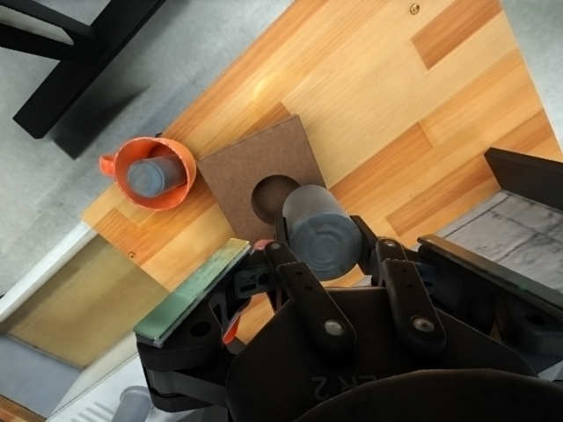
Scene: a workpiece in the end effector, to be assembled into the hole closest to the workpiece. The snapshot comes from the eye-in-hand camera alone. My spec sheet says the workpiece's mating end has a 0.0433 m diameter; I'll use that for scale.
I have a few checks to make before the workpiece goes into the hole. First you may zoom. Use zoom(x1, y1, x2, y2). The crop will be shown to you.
zoom(220, 130, 400, 310)
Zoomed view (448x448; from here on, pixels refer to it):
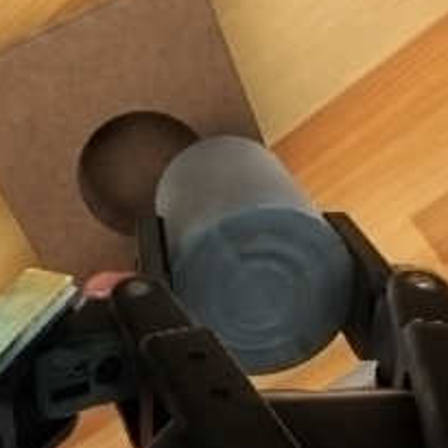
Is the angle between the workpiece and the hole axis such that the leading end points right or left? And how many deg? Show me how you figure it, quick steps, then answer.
Leading end at (223,201)
50 mm back along its center line: (251,272)
If it were straight, that would be at (248,276)
The difference has a component of 3.7 px right
At about 4.11 px/mm, that's 3.7 / 4.11 = 0.9 mm
Its rear end leans asin(0.9 / 50) = 1° that way, so its leading end points left
=> 1° left
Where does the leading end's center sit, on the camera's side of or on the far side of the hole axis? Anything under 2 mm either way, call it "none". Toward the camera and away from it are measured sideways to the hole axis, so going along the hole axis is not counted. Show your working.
Leading end at (223,201), hole at (144,176)
Gap along the axis ≈ 12.3 mm
Pushed straight in, it lands at (218,188)
Its miss has a component of 24.7 px away from the camera
Scale that way ≈ 2.81 px/mm
Offset = 24.7 / 2.81 = 8.8 mm
=> Far side
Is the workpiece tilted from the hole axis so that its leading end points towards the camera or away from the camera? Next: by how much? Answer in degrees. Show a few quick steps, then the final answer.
Leading end at (223,201)
50 mm back along its center line: (251,272)
If it were straight, that would be at (248,276)
The difference has a component of 3.2 px towards the camera
At about 3.6 px/mm, that's 3.2 / 3.6 = 0.9 mm
Its rear end leans asin(0.9 / 50) = 1° that way, so its leading end points away from the camera
=> 1° away
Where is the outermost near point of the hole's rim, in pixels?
(131,112)
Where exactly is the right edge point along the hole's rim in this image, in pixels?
(211,164)
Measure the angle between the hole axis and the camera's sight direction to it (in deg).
19
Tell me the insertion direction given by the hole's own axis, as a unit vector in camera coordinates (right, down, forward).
[-0.02, -0.37, 0.93]
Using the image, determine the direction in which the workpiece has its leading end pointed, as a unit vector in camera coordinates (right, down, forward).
[-0.04, -0.35, 0.94]
